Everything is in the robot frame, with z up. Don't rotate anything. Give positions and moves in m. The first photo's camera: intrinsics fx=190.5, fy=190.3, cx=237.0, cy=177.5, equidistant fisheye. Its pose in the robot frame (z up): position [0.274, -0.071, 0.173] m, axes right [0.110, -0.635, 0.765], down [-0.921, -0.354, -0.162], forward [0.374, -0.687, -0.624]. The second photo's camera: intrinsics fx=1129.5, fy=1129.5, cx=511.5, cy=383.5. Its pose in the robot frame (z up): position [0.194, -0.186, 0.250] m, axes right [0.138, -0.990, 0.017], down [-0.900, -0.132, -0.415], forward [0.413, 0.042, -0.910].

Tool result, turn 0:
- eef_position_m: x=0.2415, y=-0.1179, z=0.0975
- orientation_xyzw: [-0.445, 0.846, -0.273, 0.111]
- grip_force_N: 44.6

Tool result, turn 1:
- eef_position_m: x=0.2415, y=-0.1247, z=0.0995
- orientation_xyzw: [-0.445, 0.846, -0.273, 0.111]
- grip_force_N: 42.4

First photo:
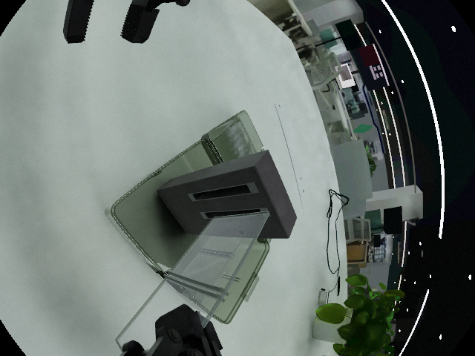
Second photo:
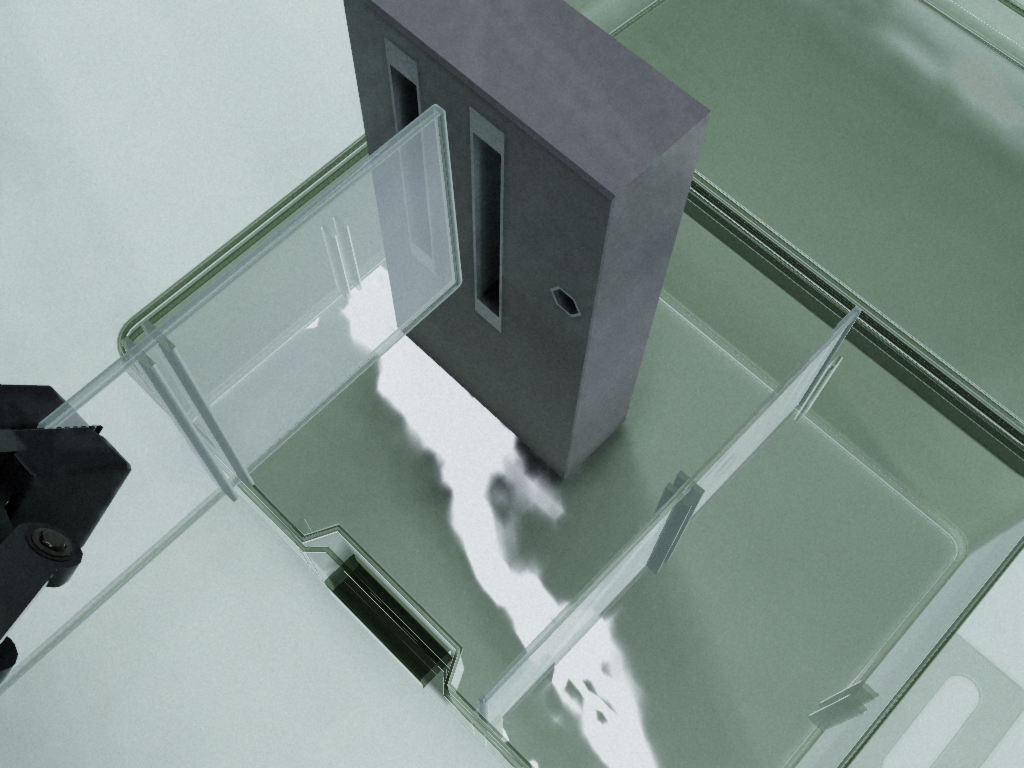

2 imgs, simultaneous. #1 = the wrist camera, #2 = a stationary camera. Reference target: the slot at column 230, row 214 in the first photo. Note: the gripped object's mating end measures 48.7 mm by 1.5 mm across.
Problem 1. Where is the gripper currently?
x=0.2415, y=-0.1247, z=0.0995
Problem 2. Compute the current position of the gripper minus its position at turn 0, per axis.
x=0.0000, y=-0.0068, z=0.0020
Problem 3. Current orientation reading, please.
[-0.445, 0.846, -0.273, 0.111]
